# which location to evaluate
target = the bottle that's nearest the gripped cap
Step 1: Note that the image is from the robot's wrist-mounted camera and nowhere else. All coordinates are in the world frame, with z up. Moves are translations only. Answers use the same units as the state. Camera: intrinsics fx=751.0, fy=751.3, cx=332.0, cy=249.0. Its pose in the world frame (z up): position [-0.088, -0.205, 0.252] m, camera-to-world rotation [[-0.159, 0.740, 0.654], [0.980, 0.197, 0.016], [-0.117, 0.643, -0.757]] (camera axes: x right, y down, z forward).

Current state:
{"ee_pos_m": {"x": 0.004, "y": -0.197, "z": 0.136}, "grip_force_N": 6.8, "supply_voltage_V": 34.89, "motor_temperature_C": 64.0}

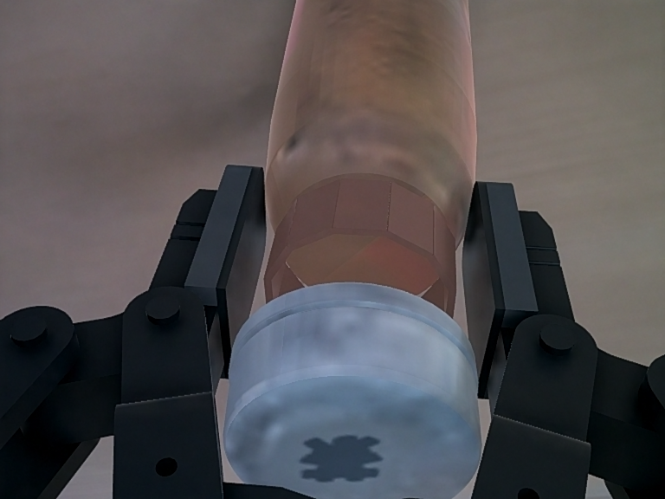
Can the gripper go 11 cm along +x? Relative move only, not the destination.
{"x": 0.110, "y": 0.000, "z": 0.000}
